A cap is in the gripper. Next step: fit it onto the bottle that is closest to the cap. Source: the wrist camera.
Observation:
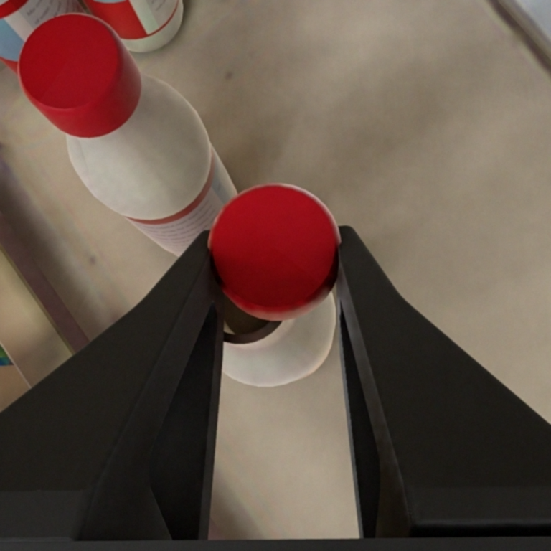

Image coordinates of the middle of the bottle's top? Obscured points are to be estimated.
(240, 292)
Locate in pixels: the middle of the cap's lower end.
(278, 259)
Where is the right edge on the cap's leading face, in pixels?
(340, 258)
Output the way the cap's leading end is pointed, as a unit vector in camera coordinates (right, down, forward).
[0.06, 0.14, 0.99]
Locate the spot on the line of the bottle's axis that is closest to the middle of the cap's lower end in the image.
(238, 291)
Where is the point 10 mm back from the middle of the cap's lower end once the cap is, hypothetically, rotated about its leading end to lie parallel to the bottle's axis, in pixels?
(274, 250)
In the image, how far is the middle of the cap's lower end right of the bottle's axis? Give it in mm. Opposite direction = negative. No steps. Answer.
8.1
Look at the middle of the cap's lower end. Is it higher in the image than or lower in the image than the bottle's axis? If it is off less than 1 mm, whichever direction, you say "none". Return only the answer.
Higher
